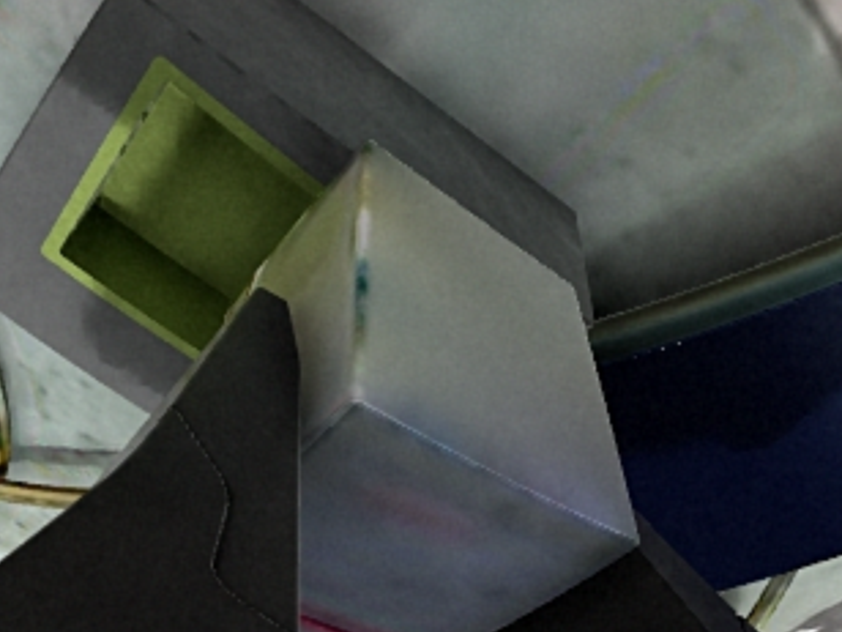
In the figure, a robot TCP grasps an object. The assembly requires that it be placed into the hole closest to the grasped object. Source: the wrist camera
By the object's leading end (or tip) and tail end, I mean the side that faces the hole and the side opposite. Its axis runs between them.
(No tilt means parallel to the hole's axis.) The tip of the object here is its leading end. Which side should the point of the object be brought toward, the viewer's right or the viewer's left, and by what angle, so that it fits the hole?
The viewer's right, 5°

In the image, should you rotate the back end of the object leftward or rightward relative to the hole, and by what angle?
Leftward, 5°

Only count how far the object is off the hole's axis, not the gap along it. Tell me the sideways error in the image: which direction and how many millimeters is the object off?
Right, 26.5 mm

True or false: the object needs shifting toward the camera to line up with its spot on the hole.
False
